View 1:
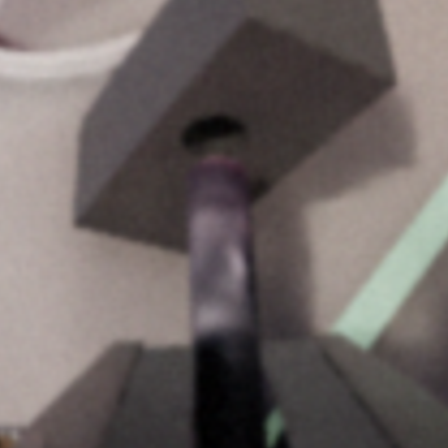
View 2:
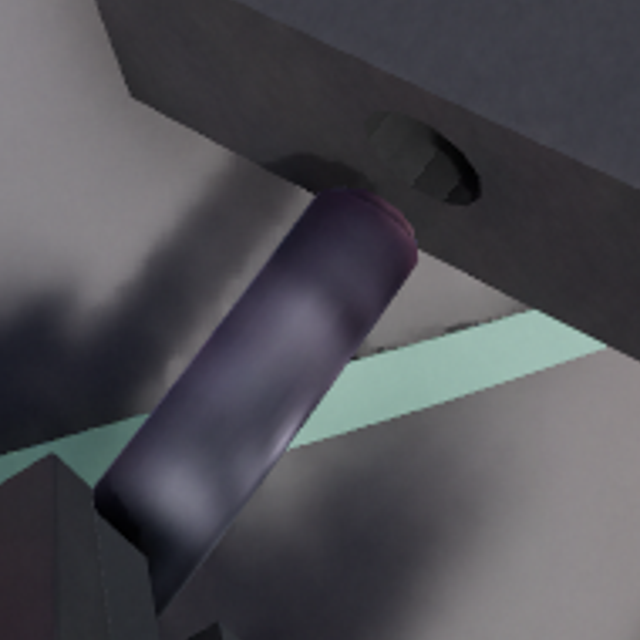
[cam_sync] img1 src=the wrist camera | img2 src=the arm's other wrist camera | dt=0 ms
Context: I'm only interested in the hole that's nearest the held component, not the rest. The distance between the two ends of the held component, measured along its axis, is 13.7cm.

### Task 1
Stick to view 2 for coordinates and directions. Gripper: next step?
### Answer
It's lined up and straight, so guide it straight in.
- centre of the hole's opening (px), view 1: x=216, y=138
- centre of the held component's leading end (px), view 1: x=217, y=169
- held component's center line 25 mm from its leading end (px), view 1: x=222, y=291
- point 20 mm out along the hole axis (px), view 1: x=219, y=229
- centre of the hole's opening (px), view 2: x=422, y=158
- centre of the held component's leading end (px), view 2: x=378, y=215
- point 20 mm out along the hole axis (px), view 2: x=296, y=324
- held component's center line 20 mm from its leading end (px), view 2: x=249, y=387
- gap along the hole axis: 7.1 mm
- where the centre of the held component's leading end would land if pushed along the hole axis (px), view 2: x=420, y=159
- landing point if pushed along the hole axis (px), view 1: x=216, y=139
